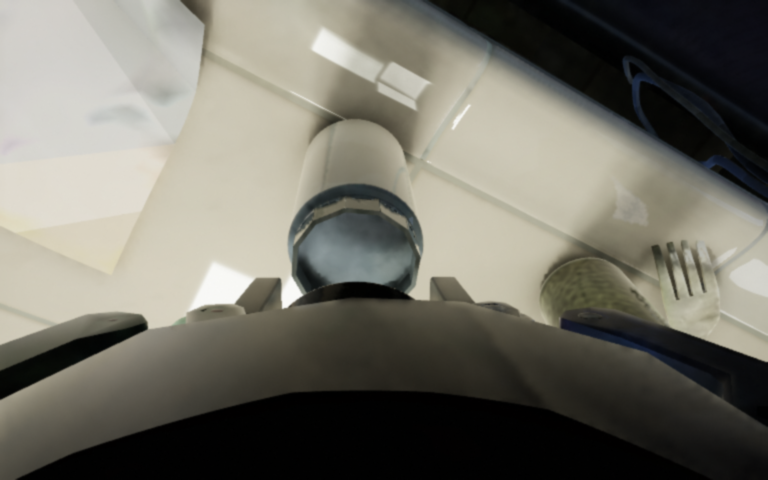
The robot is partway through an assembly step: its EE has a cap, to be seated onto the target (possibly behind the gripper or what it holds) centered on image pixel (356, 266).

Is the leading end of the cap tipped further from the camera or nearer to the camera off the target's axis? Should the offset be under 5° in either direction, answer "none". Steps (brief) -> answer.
If it were straight, the cap would be seen about 39° from end-on
It's seen about 40° from end-on
Its tail end leans 40 - 39 = 1° further from the camera, so its leading end points nearer to the camera
Final answer: none
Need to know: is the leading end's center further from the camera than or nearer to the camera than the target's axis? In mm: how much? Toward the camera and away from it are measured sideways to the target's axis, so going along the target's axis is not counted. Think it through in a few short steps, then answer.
Leading end at (356, 354), target at (356, 266)
Gap along the axis ≈ 31.4 mm
Pushed straight on, it lands at (355, 287)
Its miss has a component of 20.4 px further from the camera
Scale that way ≈ 2.87 px/mm
Offset = 20.4 / 2.87 = 7.1 mm
Final answer: 7.1 mm further
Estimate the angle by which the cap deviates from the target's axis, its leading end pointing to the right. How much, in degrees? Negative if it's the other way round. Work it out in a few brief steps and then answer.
Leading end at (356, 354)
10 mm back along its center line: (355, 382)
If it were straight, that would be at (356, 381)
The difference has a component of 0.5 px to the left
At about 4.23 px/mm, that's 0.5 / 4.23 = 0.1 mm
Its tail end leans asin(0.1 / 10) = 1° that way, so its leading end points to the right
Final answer: +1
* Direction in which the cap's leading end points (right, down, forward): [-0.04, -0.48, 0.88]
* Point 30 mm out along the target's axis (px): (356, 328)
